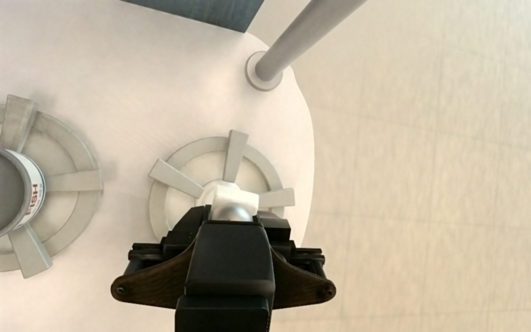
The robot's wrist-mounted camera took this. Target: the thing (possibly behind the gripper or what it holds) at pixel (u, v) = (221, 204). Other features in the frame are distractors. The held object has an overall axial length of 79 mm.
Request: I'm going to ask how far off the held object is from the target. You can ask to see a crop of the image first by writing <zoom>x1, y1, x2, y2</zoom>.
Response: <zoom>170, 150, 280, 260</zoom>
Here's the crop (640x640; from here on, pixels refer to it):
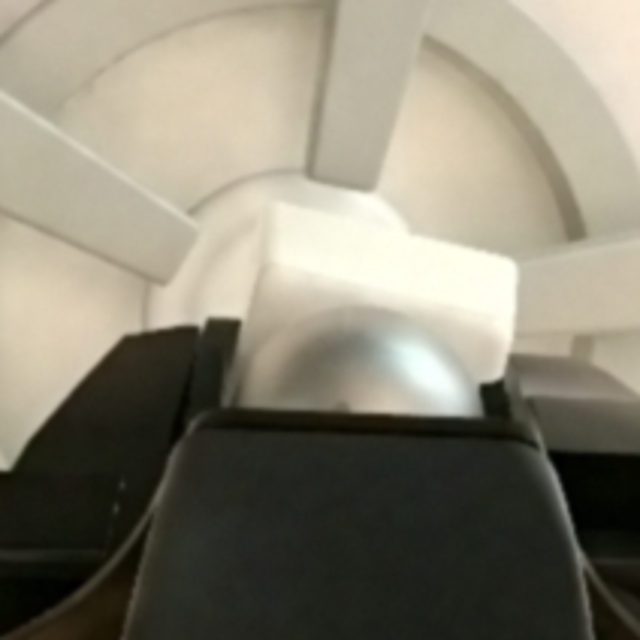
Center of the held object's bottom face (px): (360, 357)
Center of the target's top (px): (297, 319)
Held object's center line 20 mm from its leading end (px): (359, 375)
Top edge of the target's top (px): (298, 212)
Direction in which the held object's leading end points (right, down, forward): [-0.10, 0.04, 0.99]
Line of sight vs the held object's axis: 6°

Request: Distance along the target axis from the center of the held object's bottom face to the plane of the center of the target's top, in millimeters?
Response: Unclear when looking along the axis: roughly 35 to 65 mm. A look from the side would help.
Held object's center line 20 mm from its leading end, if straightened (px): (393, 377)
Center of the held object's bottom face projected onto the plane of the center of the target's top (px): (298, 319)

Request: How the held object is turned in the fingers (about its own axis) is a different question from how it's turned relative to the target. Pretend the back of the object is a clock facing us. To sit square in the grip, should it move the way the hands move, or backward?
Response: It should move backward, 11°.

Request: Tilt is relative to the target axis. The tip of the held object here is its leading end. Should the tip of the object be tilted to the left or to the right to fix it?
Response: The tip should be tilted to the left.

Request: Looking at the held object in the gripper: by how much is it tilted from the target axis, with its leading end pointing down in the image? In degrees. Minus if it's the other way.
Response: 1
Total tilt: 12°
